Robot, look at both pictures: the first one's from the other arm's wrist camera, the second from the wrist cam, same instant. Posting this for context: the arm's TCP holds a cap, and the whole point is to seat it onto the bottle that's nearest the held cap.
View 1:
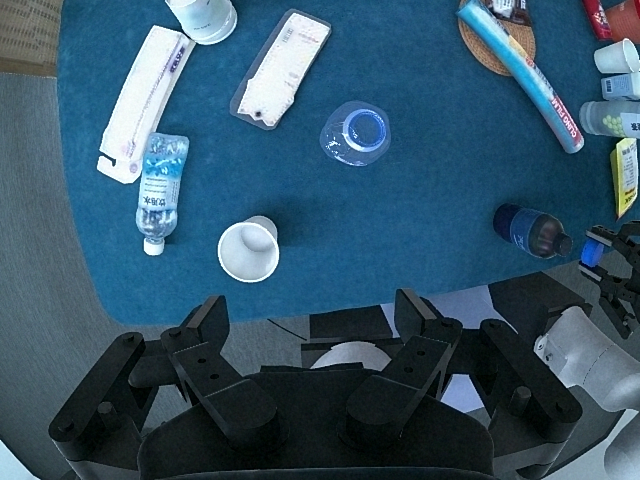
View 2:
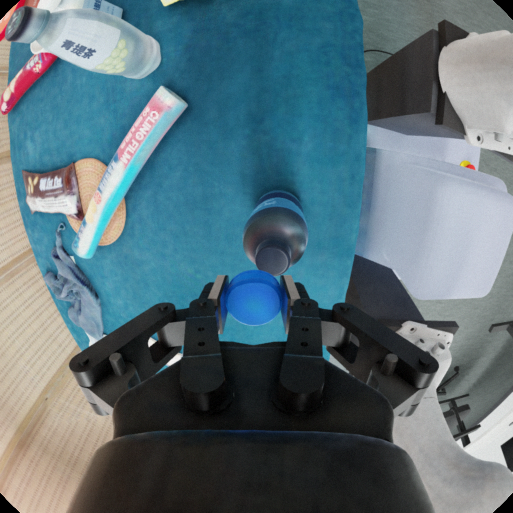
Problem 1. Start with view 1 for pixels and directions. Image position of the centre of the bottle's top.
[566, 246]
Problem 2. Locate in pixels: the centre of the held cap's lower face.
[588, 249]
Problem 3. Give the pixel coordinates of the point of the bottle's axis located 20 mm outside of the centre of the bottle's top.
[577, 251]
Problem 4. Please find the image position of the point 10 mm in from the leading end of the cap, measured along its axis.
[594, 252]
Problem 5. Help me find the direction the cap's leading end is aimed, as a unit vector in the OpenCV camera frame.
[-0.22, -0.38, 0.90]
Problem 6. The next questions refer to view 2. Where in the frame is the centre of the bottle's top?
[272, 262]
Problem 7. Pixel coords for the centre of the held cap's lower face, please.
[254, 292]
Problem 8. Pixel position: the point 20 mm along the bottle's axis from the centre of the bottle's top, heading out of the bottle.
[271, 276]
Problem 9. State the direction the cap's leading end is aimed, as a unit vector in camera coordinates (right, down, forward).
[-0.01, -0.31, 0.95]
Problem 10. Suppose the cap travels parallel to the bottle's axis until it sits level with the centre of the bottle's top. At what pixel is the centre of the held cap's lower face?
[260, 263]
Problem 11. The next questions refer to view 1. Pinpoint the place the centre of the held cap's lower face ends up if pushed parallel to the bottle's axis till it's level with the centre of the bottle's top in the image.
[567, 239]
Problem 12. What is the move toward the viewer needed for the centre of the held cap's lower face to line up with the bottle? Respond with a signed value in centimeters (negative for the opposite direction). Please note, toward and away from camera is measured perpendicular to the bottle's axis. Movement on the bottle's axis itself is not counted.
-0.50
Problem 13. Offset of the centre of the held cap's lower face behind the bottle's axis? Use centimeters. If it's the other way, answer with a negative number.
-0.50
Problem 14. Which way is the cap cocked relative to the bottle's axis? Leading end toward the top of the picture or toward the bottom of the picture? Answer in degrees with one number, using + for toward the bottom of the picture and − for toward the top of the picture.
-3
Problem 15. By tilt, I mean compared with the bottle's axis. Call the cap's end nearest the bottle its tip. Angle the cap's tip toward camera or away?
away
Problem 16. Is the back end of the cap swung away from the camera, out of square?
Yes
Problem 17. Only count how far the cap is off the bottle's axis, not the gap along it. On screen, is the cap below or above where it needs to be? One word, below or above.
above
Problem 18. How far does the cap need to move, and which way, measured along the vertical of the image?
8.5 mm toward the bottom
